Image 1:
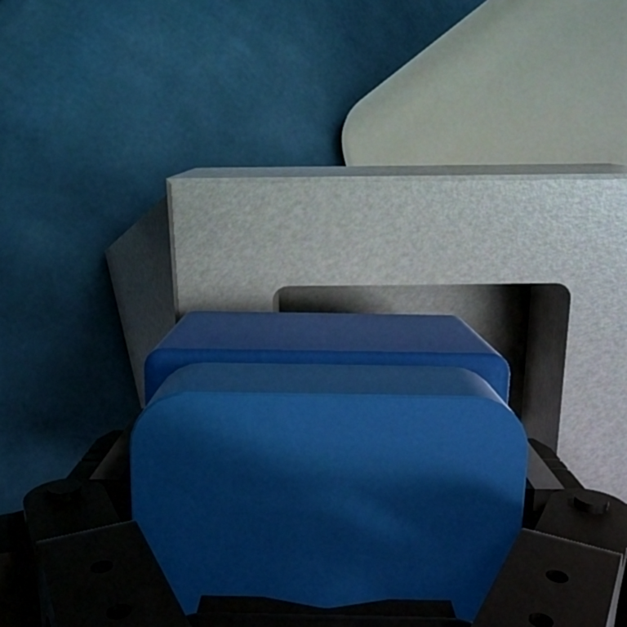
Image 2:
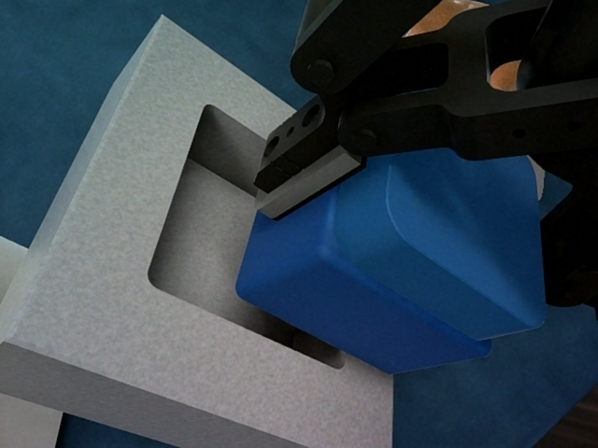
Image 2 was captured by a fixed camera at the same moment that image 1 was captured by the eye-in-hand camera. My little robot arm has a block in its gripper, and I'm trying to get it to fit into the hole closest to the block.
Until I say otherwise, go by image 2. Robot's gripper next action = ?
Tilt the block's rear end 2° toward the top of the picture and 3° away from the viewer, pivoting on its leading end. Move the block 15 mm toward the top of the picture and 19 mm toward the viewer. Then guide it straight in.
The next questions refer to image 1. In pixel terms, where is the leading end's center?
(320, 447)
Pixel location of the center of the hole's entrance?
(417, 423)
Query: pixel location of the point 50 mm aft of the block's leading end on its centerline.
(325, 563)
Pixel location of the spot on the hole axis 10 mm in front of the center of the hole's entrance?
(424, 441)
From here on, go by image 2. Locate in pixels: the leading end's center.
(336, 249)
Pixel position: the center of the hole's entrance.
(273, 232)
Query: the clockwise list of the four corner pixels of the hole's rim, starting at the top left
(206, 100), (357, 200), (344, 372), (143, 282)
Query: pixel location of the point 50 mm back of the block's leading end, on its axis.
(461, 192)
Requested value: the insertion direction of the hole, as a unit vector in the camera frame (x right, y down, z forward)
[-0.63, 0.39, 0.67]
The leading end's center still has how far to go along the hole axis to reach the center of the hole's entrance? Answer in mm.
3 mm
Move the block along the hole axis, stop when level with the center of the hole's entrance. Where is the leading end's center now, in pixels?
(329, 253)
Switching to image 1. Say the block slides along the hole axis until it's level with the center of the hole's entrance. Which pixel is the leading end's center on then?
(320, 441)
